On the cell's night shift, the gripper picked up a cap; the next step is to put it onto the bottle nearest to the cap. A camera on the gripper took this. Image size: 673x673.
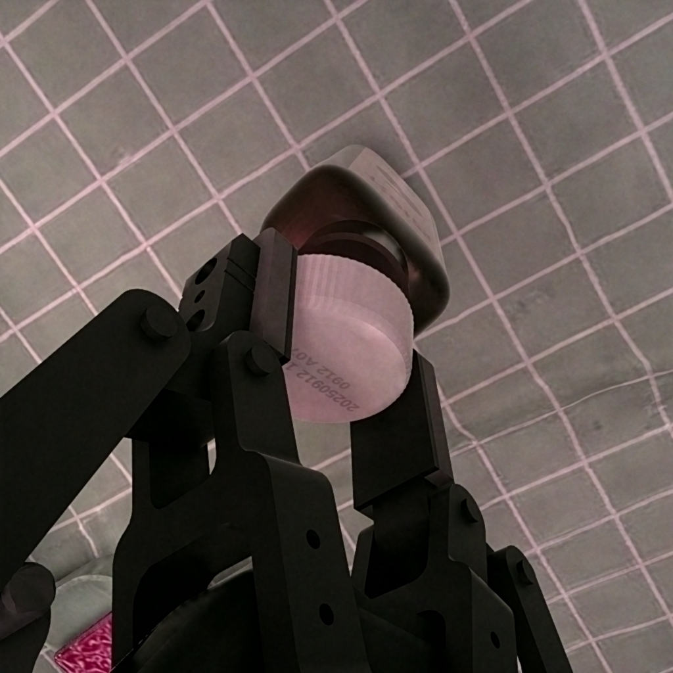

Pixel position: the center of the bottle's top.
(344, 297)
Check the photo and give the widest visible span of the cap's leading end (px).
177
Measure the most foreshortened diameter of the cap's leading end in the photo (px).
122
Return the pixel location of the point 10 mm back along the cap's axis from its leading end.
(320, 352)
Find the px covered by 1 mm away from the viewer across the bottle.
3.6
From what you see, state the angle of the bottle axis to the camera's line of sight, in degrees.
17
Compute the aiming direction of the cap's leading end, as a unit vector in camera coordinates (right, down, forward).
[0.09, -0.73, 0.68]
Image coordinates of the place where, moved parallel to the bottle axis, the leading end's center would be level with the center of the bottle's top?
(334, 296)
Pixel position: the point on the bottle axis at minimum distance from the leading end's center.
(336, 321)
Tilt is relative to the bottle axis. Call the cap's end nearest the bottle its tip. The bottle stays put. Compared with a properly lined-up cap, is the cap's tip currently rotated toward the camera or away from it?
The tip is rotated 26° toward the camera.
